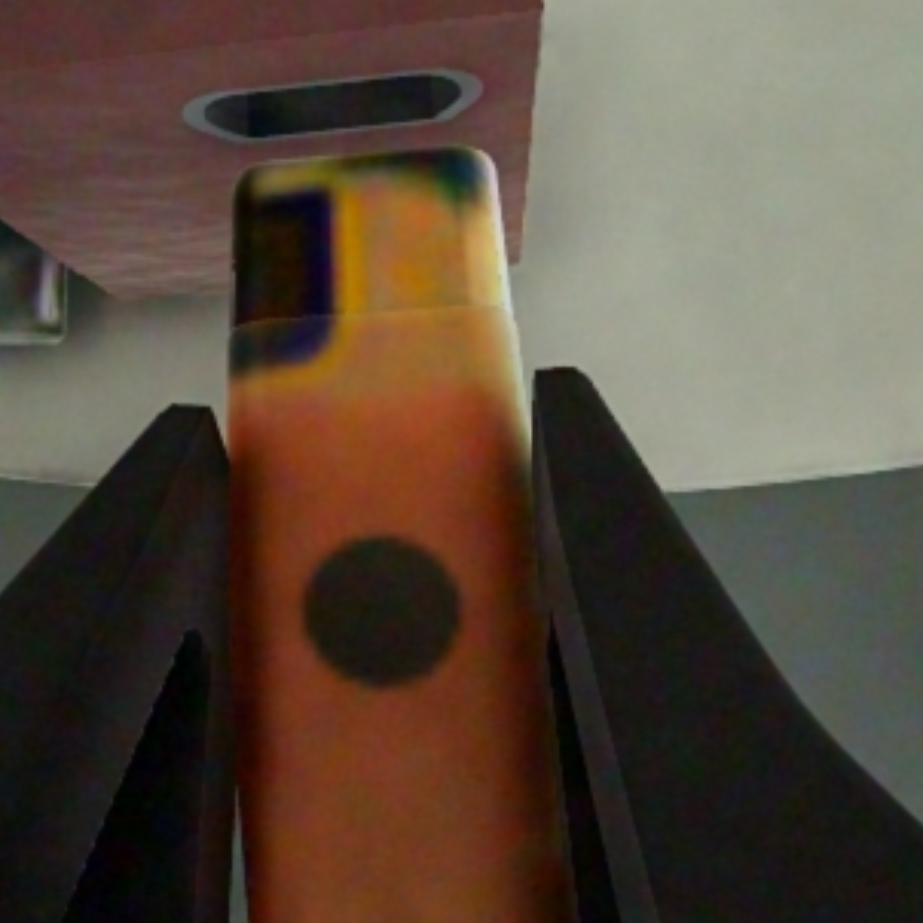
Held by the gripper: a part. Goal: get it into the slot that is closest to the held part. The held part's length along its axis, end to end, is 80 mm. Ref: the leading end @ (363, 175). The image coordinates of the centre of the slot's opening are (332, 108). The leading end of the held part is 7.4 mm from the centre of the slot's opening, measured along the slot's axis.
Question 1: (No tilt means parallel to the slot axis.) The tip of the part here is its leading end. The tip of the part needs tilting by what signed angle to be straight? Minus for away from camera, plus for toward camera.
+9.3°
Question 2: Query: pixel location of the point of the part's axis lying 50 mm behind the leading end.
(404, 795)
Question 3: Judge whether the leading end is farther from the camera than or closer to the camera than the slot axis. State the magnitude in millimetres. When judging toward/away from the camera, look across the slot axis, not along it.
closer, 2.4 mm
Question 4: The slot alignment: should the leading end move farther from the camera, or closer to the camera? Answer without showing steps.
farther
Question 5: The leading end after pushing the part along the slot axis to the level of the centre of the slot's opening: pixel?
(357, 95)
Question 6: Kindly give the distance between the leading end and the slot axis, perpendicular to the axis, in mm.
3.3 mm
